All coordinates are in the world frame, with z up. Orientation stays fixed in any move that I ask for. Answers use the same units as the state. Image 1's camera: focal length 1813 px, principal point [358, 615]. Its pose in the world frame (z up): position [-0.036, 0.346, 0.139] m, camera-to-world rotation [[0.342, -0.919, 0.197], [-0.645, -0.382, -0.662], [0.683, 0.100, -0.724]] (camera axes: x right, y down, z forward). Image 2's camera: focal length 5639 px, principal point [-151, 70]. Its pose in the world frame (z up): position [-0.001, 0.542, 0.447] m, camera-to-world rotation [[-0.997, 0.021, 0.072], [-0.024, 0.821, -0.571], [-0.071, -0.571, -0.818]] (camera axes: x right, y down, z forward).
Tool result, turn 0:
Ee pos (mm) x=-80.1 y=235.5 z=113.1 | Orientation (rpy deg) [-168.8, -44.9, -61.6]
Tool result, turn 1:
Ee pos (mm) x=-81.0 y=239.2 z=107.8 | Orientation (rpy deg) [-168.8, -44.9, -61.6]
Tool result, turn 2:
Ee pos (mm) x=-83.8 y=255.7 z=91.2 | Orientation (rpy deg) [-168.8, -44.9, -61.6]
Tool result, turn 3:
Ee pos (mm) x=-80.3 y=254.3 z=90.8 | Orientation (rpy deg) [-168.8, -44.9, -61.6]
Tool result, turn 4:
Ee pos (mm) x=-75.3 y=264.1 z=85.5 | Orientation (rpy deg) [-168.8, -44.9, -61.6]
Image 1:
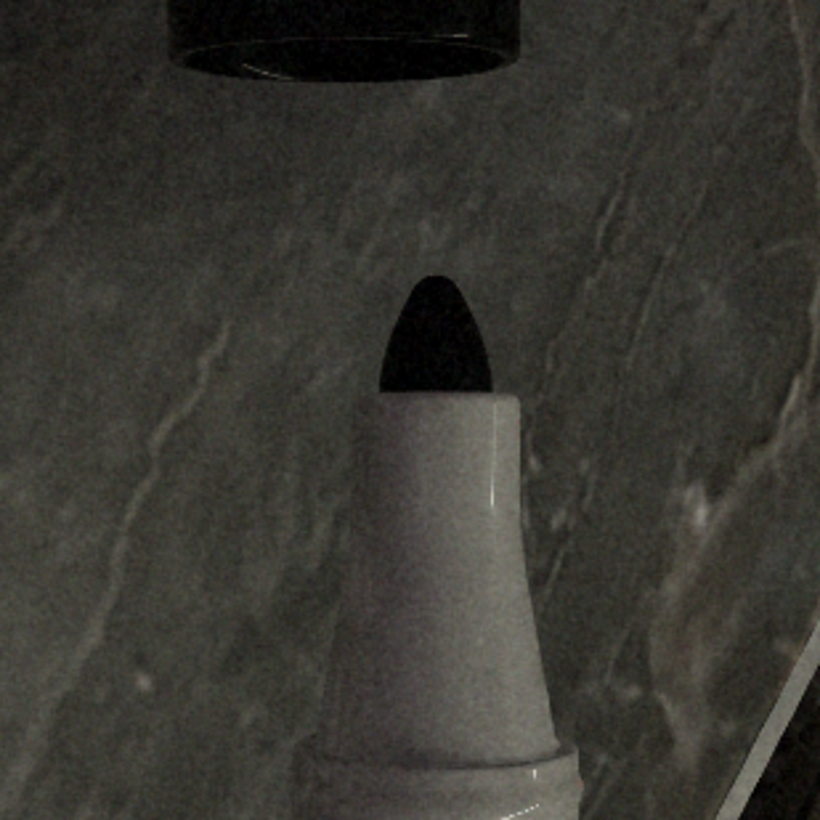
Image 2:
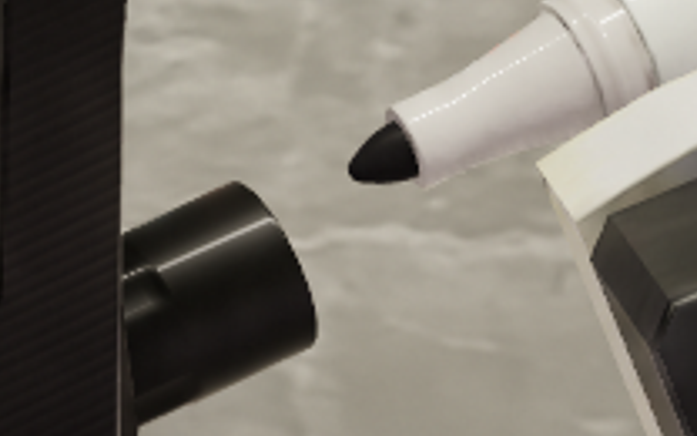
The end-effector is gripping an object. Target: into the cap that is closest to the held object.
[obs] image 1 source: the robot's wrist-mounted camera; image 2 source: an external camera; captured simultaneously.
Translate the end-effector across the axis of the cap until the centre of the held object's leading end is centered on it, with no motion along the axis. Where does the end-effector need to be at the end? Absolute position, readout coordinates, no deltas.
x=-76.6 y=266.5 z=82.9

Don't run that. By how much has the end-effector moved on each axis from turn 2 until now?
x=8.5 y=8.4 z=-5.7

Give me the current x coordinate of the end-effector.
-75.3 mm
